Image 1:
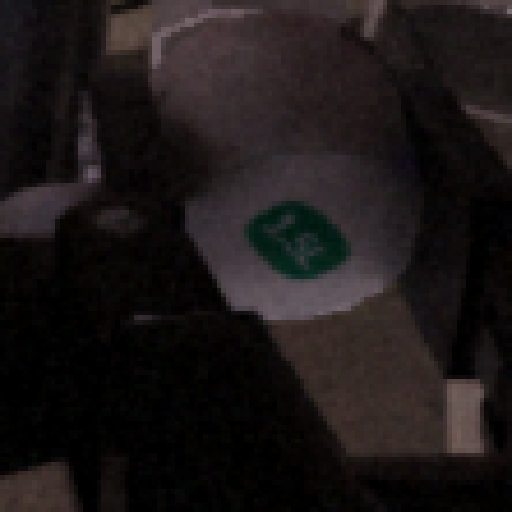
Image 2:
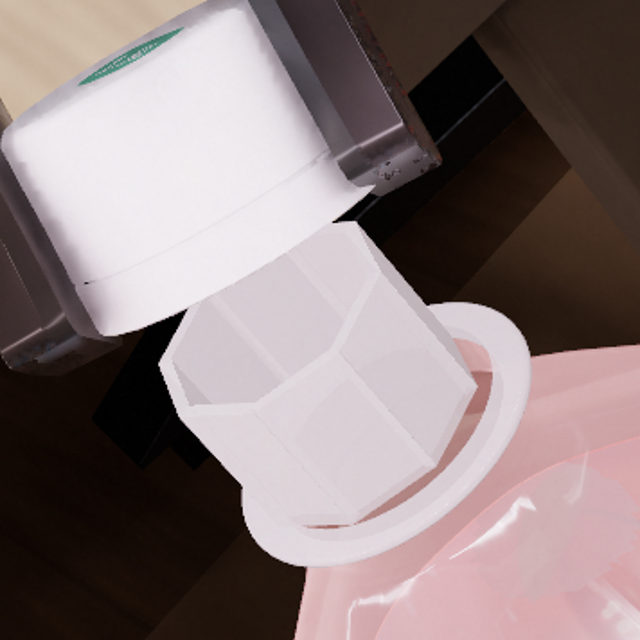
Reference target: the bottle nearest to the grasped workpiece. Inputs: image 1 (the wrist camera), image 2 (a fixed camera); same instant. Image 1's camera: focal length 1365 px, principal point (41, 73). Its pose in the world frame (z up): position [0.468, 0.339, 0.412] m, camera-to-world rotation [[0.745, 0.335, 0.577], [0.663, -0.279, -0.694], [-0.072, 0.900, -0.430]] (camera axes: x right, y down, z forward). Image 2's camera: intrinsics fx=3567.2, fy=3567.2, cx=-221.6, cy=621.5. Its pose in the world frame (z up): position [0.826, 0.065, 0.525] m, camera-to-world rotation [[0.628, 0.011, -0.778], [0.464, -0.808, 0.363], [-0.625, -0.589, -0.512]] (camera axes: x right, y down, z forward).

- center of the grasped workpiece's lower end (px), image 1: (265, 107)
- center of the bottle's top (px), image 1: (246, 56)
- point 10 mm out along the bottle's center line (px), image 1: (245, 128)
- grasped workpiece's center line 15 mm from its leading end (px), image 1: (286, 195)
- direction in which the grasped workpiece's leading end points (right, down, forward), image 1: [-0.04, -0.65, 0.75]
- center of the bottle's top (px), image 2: (267, 319)
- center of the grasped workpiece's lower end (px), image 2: (242, 252)
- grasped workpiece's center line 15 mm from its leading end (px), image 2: (164, 118)
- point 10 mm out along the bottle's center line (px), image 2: (209, 253)
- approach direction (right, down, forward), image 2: [0.62, 0.59, 0.51]
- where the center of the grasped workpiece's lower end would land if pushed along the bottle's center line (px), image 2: (284, 301)
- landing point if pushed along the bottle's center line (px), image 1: (265, 54)
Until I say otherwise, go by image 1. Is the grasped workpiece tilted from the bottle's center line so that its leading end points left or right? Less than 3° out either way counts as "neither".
left
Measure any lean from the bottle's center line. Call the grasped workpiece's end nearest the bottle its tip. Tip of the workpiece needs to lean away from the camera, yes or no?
No
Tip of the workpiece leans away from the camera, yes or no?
Yes
